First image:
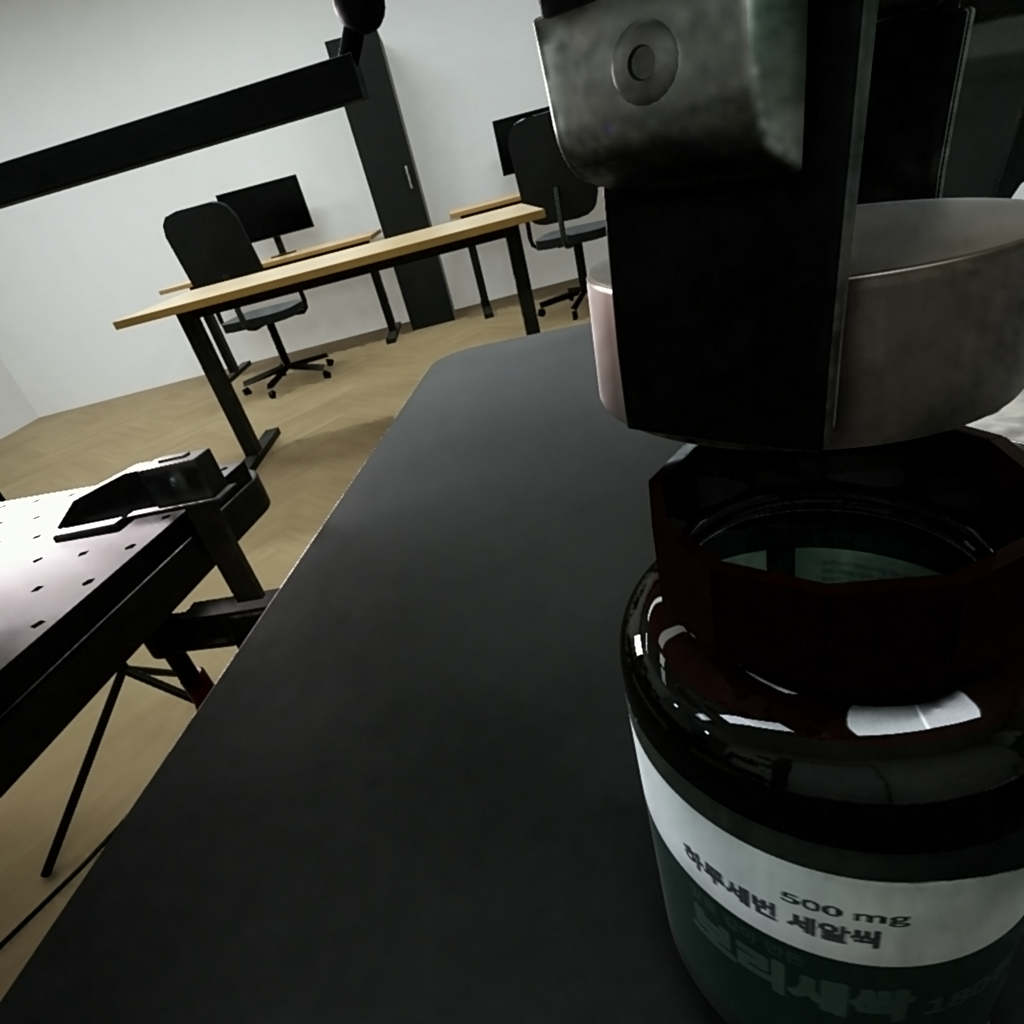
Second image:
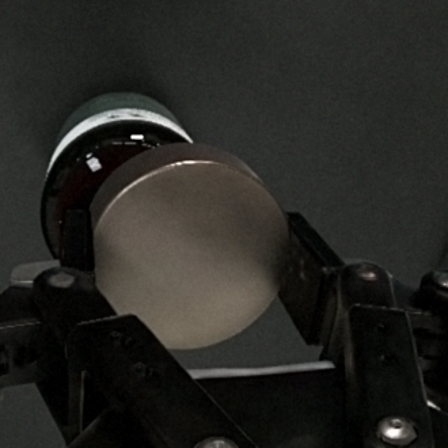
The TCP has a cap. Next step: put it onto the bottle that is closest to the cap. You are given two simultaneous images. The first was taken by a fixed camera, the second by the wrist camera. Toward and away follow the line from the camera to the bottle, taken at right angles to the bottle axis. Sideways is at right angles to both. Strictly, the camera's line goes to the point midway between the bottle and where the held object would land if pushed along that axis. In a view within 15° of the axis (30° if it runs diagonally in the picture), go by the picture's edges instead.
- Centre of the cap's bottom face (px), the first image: (786, 371)
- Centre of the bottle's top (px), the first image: (827, 480)
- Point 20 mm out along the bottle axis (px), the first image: (832, 333)
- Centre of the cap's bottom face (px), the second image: (179, 235)
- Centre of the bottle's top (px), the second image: (136, 246)
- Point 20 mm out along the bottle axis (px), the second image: (141, 275)
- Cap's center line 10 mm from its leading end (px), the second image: (186, 250)
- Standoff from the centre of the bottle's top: 11 mm
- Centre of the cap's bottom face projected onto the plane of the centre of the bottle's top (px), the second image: (175, 221)
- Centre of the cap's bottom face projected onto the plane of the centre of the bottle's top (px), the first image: (787, 439)
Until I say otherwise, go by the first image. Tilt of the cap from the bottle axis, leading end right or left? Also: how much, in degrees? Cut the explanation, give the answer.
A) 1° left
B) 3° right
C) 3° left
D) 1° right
C
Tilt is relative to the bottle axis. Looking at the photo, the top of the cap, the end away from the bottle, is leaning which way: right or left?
right
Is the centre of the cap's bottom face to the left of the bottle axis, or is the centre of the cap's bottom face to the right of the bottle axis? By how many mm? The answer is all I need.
5 mm left
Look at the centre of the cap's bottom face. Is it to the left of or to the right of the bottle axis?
Left
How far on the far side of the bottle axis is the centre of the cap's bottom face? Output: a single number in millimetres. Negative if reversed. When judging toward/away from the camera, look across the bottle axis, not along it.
13
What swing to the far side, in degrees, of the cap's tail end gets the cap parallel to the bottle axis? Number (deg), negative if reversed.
-1
